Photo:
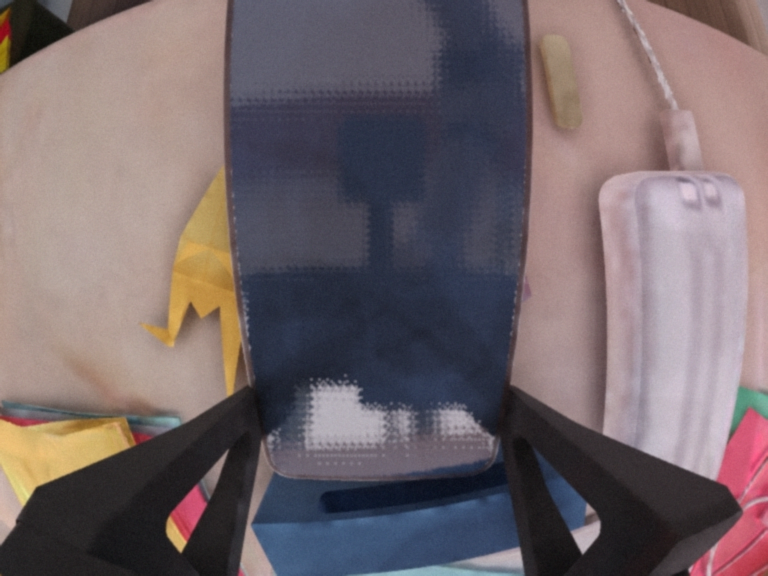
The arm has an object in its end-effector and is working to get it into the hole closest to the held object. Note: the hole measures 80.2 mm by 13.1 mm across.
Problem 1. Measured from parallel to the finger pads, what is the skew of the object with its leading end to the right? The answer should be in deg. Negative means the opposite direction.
1
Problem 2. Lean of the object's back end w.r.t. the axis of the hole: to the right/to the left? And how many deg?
Right, 9°
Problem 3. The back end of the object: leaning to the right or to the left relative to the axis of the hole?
Right
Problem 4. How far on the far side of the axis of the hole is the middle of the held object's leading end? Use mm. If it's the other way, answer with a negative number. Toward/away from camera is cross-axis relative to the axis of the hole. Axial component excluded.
4.6
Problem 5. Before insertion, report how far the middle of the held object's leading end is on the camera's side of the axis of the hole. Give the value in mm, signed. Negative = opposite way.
-4.6
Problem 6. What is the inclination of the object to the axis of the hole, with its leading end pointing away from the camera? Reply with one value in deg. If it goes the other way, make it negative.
10
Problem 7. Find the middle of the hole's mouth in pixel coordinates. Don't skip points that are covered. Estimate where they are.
[431, 488]
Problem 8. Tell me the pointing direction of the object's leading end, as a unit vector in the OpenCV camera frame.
[0.00, 0.95, 0.31]
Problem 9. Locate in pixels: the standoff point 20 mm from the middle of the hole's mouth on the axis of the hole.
[423, 442]
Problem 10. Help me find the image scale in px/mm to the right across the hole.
2.9
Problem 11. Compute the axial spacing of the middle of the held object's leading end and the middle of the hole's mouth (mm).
7.7 mm
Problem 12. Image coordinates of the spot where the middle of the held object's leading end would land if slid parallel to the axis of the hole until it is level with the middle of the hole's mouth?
[385, 489]
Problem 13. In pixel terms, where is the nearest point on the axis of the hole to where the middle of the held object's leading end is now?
[428, 471]
